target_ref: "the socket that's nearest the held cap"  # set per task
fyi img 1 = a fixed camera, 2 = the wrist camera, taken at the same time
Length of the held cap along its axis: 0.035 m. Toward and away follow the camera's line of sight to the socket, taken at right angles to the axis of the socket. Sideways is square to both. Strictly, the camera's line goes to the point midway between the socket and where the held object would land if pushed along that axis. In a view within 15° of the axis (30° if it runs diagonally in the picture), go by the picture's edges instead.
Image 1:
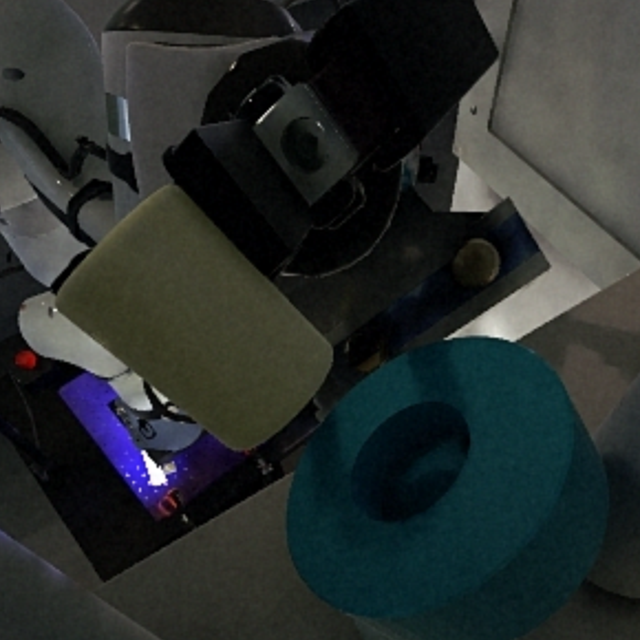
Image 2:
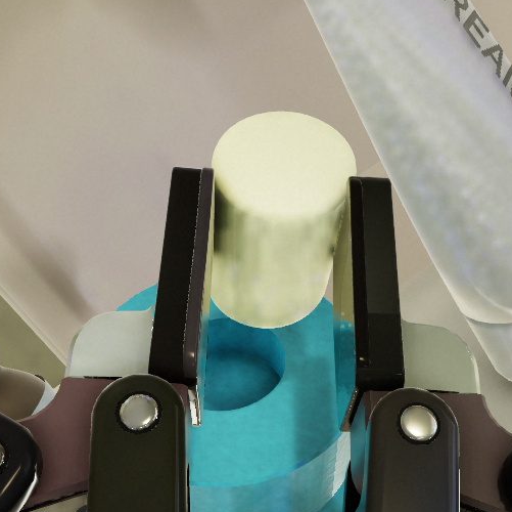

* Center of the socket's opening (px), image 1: (406, 458)
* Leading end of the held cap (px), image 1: (283, 399)
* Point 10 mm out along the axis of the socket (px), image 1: (379, 431)
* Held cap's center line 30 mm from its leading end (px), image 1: (143, 262)
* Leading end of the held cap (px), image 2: (266, 278)
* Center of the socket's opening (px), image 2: (225, 361)
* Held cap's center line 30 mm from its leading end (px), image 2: (278, 179)
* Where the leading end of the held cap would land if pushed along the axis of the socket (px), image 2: (266, 364)
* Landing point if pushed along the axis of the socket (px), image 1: (367, 475)

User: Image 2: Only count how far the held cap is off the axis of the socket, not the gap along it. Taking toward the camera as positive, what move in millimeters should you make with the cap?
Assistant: -1.3 mm

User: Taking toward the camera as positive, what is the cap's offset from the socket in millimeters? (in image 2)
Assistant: 1.3 mm

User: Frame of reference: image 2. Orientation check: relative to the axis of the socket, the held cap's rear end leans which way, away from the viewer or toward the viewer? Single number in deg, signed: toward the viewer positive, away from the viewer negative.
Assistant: 12.0

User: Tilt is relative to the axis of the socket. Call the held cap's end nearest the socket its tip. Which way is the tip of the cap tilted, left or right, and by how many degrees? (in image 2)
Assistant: Left, 3.4 degrees

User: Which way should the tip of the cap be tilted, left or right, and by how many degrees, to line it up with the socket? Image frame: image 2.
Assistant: Right, 3.4 degrees

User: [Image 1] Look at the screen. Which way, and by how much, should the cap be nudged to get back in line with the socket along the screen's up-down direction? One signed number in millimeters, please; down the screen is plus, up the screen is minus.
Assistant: -8.0 mm

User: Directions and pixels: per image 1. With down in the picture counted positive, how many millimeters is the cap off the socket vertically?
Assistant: 8.0 mm
